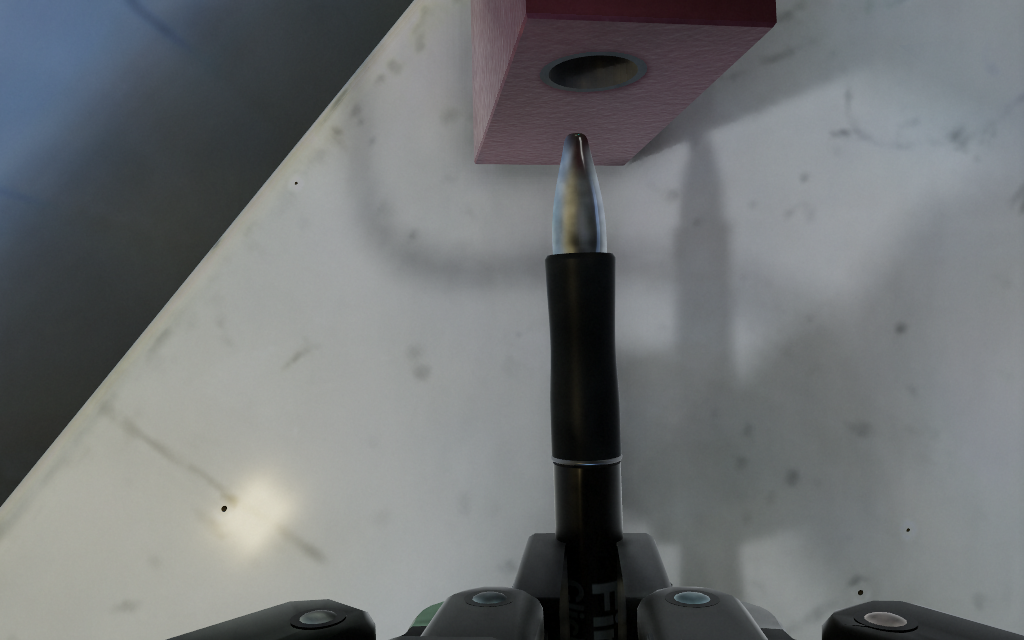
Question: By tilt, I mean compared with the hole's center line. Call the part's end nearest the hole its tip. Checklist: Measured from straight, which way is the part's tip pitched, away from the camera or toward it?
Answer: The tip is pitched 4° toward the camera.

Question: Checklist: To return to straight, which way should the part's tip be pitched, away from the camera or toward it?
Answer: The tip should be pitched 4° away from the camera.

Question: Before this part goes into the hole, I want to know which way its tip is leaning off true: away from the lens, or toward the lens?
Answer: Toward the lens

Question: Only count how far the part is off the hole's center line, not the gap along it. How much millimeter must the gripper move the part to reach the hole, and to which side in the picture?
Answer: 3.0 mm to the right

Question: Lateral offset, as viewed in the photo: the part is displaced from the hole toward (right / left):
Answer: Left

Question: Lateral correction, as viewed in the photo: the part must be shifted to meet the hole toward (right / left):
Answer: Right

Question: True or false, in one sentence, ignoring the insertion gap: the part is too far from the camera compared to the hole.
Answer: True, it is too far from the camera.

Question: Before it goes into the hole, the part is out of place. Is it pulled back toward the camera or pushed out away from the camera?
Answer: Pushed out
